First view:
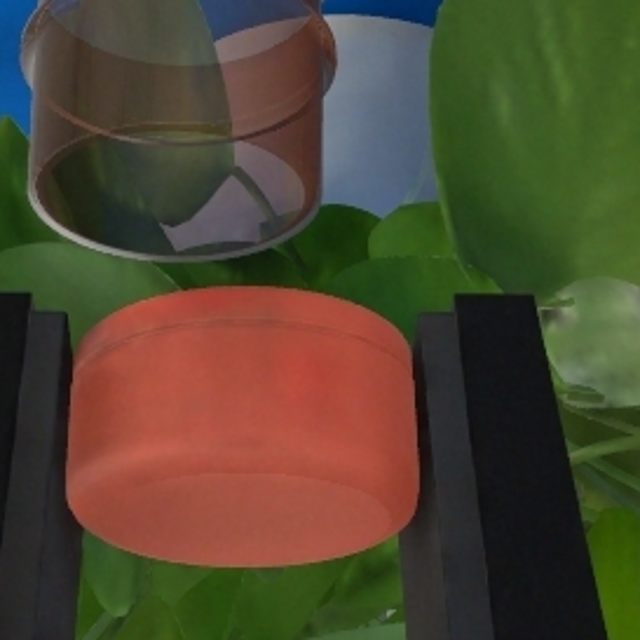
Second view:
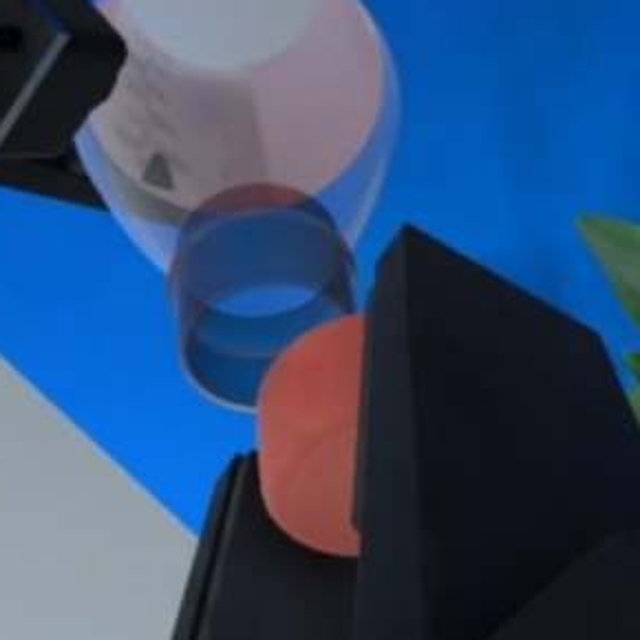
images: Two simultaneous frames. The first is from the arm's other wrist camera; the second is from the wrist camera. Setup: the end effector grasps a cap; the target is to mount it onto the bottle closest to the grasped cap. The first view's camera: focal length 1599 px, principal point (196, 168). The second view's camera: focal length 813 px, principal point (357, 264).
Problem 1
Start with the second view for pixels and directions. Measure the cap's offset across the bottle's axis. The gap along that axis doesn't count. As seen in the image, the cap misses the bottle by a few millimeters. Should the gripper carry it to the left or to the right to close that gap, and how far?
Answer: To the left, 11.7 mm

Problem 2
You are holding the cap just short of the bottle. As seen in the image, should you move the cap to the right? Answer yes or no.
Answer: No

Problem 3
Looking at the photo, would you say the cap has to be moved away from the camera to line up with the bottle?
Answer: No

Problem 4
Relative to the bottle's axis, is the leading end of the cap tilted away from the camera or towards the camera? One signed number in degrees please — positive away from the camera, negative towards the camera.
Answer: 1.0
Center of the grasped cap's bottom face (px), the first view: (242, 357)
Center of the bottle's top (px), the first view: (174, 198)
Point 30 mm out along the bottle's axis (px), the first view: (163, 541)
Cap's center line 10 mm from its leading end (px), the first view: (243, 466)
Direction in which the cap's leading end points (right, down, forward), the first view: [0.01, -0.86, 0.51]
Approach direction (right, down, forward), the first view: [0.02, -0.87, 0.50]
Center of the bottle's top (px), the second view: (272, 349)
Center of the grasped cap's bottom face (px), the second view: (369, 395)
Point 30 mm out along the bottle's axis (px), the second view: (295, 538)
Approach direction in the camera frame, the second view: [-0.17, -0.61, 0.78]
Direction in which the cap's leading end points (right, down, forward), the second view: [-0.16, -0.59, 0.79]
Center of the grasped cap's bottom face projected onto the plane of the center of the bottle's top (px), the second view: (356, 341)
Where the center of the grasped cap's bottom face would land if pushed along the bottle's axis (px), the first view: (243, 252)

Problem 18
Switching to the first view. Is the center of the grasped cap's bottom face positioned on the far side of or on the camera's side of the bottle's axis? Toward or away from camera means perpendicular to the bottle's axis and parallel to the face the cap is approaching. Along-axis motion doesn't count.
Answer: Far side

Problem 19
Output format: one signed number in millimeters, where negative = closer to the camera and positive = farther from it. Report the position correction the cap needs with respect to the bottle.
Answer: -10.1

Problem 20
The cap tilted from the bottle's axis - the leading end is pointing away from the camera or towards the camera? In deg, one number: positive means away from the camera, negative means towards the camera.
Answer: 0.7
